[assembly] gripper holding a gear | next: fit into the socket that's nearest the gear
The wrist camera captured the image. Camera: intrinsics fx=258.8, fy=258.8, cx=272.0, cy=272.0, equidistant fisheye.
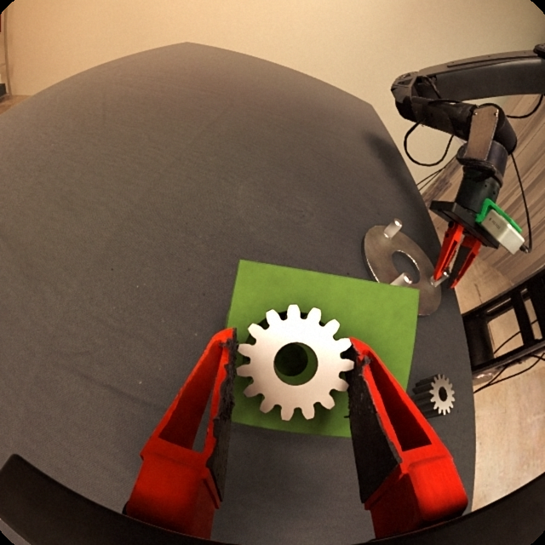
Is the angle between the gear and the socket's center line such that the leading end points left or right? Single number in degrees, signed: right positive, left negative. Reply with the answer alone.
-1

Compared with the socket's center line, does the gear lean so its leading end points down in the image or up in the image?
Down

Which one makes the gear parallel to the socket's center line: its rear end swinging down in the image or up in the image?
Down

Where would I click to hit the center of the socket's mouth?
(290, 358)

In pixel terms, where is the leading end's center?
(291, 359)

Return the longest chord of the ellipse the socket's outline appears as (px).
96

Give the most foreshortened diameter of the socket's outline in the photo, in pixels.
93

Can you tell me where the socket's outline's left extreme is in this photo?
(242, 358)

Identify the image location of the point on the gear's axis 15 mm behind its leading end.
(293, 361)

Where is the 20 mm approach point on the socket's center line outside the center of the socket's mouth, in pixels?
(292, 364)

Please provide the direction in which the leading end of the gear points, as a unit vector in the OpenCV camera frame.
[0.01, 0.28, 0.96]

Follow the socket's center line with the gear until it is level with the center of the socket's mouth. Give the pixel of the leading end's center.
(290, 359)

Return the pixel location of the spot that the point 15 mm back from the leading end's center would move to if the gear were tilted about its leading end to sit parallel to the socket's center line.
(292, 364)

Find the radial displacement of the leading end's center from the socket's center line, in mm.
0.3
